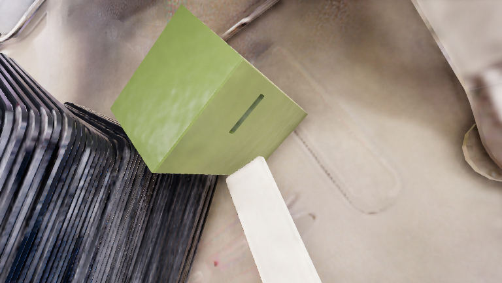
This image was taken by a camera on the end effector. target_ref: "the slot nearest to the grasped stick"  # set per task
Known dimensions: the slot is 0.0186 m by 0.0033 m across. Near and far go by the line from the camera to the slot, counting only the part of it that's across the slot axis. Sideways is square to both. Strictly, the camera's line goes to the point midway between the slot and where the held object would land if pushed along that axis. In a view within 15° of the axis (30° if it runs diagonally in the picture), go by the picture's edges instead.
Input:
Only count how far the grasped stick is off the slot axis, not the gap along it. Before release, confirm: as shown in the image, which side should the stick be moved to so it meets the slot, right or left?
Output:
Right
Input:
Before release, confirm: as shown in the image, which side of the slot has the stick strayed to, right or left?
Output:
Left
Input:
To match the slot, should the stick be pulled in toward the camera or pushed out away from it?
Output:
Pulled in
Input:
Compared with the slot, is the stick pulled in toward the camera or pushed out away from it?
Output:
Pushed out
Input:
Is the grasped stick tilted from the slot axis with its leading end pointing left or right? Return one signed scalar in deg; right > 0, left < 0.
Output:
+17
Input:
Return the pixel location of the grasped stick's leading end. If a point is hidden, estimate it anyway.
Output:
(243, 167)
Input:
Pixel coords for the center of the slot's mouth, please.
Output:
(246, 114)
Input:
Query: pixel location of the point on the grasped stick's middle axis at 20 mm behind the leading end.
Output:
(263, 216)
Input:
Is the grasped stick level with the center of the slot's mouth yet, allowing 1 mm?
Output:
no
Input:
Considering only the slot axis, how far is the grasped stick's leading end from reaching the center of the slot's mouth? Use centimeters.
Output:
1.1 cm
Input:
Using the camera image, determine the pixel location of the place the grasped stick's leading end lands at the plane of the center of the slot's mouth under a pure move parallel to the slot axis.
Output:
(226, 148)
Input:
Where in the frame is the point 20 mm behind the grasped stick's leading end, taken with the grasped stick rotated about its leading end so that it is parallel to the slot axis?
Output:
(278, 207)
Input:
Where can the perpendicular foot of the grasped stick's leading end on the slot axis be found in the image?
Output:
(265, 133)
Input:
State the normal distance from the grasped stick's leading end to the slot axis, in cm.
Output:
1.7 cm
